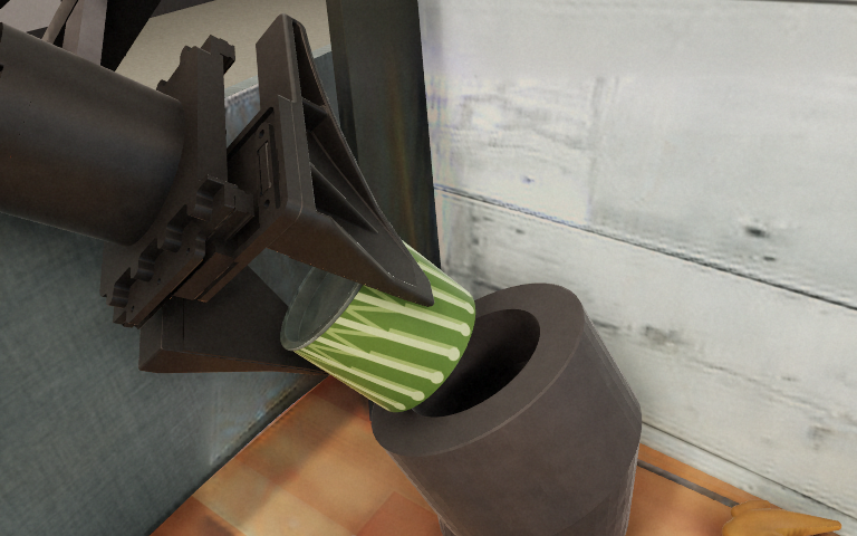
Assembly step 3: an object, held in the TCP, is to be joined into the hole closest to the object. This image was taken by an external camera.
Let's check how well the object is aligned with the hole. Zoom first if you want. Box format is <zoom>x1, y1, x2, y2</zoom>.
<zoom>260, 190, 580, 510</zoom>
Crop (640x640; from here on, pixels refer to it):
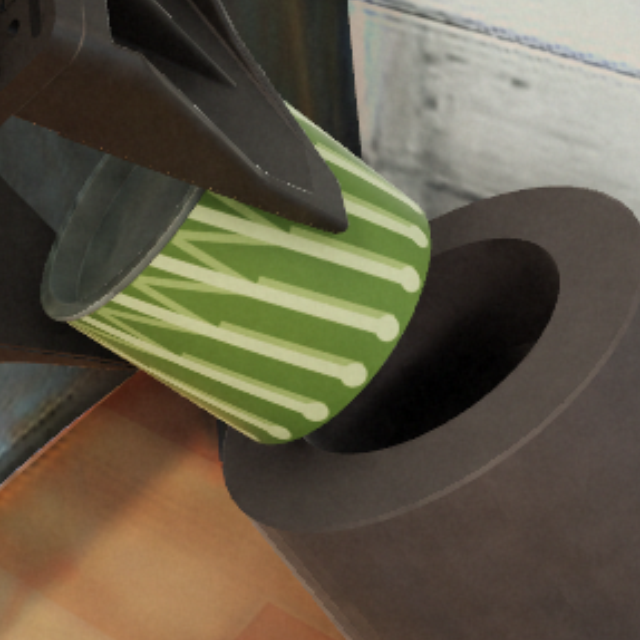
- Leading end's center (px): (329,315)
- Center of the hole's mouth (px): (422,339)
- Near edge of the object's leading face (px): (373,378)
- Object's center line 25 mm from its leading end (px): (247,258)
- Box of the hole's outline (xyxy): [294, 238, 558, 453]
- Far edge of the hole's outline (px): (381,286)
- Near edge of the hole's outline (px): (474,404)
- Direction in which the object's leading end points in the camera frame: [0.72, 0.56, 0.40]
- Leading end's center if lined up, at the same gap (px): (390,293)
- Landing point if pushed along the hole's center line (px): (361,359)
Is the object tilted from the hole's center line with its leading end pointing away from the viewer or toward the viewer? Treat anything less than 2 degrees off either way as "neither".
Away
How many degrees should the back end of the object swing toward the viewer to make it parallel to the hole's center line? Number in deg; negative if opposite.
-4
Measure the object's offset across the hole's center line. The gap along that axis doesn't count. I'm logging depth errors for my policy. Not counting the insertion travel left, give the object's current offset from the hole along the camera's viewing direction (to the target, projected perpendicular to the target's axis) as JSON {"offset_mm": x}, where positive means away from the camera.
{"offset_mm": 9.2}
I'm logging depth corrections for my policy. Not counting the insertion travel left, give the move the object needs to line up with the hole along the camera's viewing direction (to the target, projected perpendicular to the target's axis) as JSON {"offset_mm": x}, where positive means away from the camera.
{"offset_mm": -9.2}
